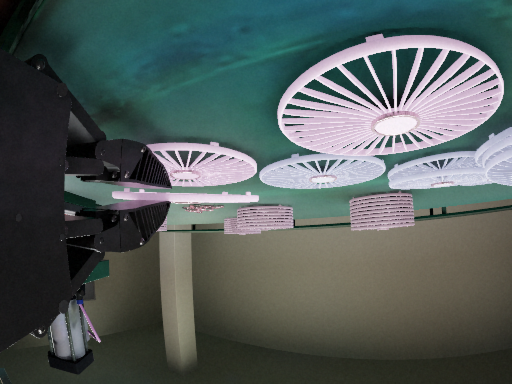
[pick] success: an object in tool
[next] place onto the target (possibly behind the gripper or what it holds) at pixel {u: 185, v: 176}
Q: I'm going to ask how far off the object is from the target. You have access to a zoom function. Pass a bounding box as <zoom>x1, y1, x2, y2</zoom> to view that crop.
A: <zoom>140, 90, 330, 280</zoom>
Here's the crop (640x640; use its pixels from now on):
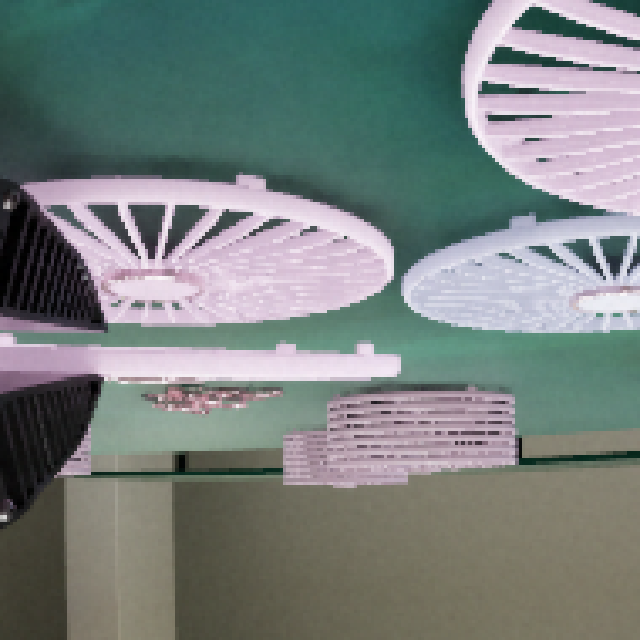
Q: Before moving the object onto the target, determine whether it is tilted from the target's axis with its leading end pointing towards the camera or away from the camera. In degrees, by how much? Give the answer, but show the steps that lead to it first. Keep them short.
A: If it were straight, the object would be seen about 80° from end-on
It's seen about 90° from end-on
Its rear end leans 90 - 80 = 10° away from the camera, so its leading end points towards the camera
=> towards, 10°
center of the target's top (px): (152,291)
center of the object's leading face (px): (153,338)
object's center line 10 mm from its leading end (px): (152,373)
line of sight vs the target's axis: 77°
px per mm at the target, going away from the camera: 0.8
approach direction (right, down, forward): [-0.02, -0.99, 0.17]
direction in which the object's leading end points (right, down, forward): [0.03, -1.00, 0.01]
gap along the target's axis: 14.3 mm
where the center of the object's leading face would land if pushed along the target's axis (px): (155,289)
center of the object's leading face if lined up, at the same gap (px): (151,339)
